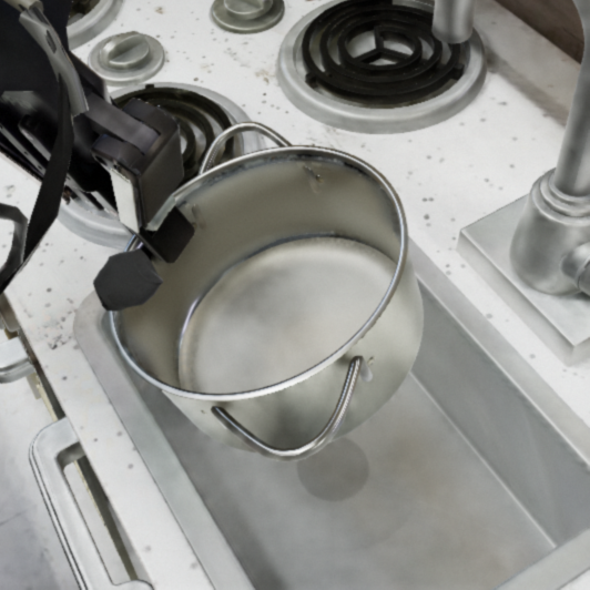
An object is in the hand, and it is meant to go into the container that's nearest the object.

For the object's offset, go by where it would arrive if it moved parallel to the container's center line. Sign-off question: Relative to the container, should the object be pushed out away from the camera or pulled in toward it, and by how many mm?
In toward the camera, 1.0 mm

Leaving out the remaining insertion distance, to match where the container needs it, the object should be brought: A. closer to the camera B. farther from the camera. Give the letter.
A

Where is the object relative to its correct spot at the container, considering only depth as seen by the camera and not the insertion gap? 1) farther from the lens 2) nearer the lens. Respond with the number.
1

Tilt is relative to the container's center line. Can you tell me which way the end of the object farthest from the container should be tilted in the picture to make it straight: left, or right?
Right

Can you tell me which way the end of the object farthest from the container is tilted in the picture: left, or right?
Left

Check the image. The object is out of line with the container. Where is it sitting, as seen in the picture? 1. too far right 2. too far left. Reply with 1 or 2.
2

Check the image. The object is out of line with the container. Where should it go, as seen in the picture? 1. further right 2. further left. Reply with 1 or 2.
1
